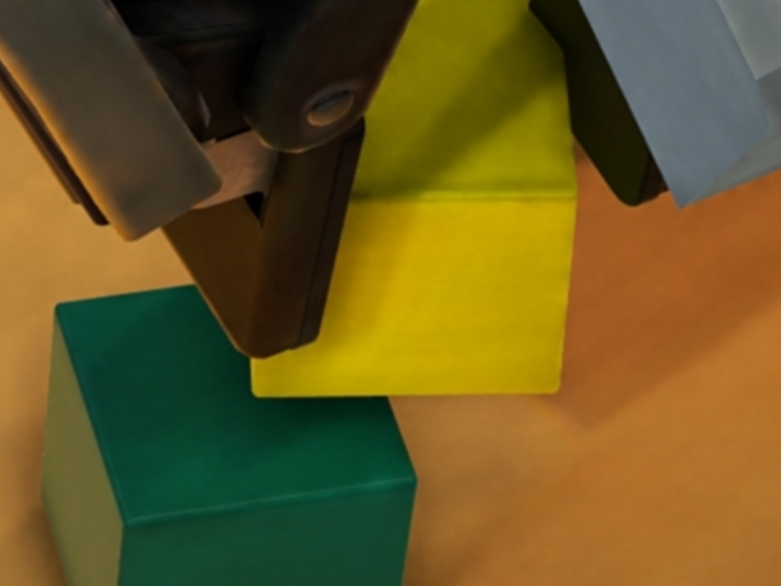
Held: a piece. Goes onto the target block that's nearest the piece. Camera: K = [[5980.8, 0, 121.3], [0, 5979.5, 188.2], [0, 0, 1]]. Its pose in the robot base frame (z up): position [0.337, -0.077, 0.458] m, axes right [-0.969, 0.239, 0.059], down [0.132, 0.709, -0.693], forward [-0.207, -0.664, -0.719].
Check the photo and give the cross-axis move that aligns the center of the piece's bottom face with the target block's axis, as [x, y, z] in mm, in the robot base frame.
[16.7, 3.6, 0.0]
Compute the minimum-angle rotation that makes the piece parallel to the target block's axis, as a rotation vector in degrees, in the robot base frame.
[1, -3, 0]
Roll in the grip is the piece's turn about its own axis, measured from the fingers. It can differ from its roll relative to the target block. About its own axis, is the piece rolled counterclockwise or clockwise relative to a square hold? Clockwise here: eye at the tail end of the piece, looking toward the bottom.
Clockwise
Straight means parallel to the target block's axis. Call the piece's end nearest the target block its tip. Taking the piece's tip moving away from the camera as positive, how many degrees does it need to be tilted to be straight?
-2°
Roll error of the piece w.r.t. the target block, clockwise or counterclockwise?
Clockwise
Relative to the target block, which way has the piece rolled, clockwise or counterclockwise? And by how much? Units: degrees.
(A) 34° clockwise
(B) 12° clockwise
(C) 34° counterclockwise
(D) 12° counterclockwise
B
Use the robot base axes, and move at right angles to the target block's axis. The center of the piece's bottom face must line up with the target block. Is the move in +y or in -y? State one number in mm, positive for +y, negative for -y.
+3.6
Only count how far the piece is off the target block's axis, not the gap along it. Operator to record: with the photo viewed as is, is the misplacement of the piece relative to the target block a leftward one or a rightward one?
Rightward
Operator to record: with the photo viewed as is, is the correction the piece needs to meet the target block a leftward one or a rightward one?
Leftward
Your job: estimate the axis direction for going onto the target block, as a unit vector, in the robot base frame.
[0.00, 0.00, -1.00]
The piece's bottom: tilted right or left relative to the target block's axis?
Right
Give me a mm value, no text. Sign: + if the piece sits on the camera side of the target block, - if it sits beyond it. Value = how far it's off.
-9.1
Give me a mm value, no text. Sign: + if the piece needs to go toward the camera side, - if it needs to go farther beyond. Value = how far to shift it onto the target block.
9.1
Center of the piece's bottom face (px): [397, 284]
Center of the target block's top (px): [234, 388]
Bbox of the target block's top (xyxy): [51, 258, 422, 524]
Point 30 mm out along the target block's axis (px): [257, 173]
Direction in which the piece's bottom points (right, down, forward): [-0.01, 0.67, 0.74]
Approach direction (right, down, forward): [-0.06, 0.69, 0.72]
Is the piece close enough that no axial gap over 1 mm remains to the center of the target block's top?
No
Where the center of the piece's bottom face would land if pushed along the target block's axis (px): [390, 338]
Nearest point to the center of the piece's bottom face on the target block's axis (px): [240, 334]
